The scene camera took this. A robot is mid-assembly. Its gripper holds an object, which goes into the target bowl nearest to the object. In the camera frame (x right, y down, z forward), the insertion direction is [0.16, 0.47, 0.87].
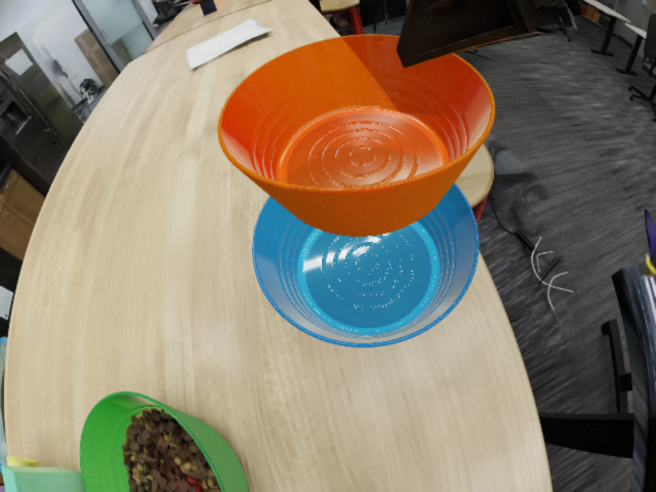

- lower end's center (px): [362, 160]
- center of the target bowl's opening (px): [363, 227]
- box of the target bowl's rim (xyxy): [255, 148, 475, 341]
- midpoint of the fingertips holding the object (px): [402, 57]
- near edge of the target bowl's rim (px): [372, 343]
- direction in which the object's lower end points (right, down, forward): [0.17, 0.46, 0.87]

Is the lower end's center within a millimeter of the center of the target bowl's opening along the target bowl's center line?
no
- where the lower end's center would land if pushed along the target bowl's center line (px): [363, 176]

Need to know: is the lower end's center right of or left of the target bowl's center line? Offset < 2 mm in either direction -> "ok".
right

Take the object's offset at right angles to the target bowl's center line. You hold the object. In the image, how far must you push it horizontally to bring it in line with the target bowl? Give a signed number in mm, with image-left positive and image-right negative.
+2.8 mm

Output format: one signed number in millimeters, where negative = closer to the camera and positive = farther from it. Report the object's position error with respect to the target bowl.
34.2

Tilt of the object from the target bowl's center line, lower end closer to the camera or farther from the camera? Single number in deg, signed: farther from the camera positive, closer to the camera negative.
+1

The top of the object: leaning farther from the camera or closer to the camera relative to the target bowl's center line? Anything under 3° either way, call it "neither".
neither
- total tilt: 1°
